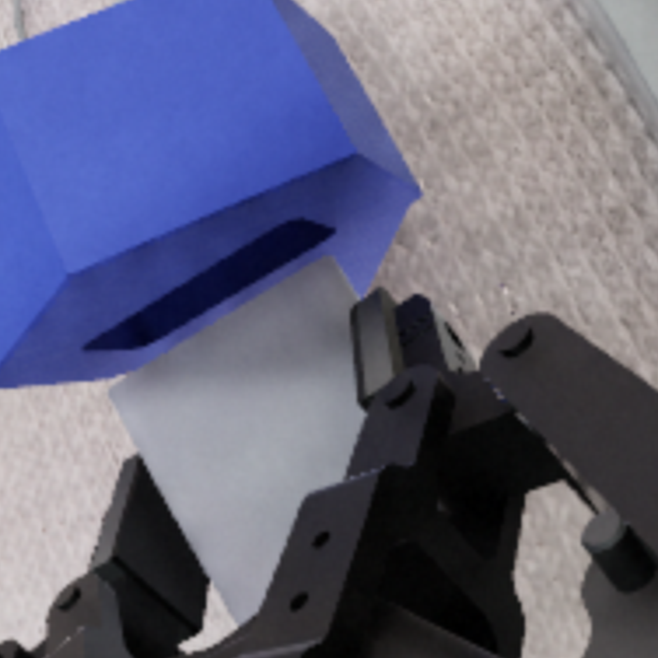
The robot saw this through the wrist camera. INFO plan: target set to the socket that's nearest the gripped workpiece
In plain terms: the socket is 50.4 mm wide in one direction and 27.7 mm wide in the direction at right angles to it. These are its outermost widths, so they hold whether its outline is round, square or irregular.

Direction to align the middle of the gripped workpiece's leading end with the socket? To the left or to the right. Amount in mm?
0 mm
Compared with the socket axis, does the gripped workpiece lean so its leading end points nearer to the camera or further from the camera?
further
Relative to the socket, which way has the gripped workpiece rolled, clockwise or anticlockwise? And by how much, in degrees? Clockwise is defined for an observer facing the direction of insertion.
16° clockwise
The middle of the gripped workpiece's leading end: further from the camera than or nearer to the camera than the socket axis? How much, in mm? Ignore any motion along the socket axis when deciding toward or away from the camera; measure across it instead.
Hard to tell from this view: probably between 4 mm nearer and 9 mm further. A closer look or another angle would help.
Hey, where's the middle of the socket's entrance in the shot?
(209,290)
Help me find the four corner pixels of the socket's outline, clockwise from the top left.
(72,352), (294,215), (342,231), (143,349)
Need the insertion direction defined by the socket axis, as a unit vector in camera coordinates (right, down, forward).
[-0.44, -0.87, 0.20]
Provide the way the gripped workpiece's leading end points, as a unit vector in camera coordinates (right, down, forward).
[-0.50, -0.83, 0.25]
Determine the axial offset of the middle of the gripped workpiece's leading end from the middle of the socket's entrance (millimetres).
9
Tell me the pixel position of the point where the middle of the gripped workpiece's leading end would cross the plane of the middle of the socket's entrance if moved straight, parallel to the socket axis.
(209,295)
